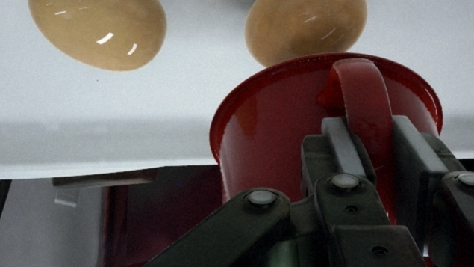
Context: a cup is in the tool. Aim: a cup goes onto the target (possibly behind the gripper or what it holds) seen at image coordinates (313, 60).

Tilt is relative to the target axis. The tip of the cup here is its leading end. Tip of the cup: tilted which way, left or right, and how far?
1.8° to the left
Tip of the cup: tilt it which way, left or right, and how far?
1.8° to the right
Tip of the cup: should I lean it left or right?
Right.
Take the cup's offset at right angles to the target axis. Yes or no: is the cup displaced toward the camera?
Yes
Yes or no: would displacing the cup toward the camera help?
No
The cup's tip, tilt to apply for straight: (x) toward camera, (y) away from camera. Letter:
x
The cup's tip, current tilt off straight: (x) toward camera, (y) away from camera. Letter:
y
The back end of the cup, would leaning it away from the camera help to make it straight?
Yes
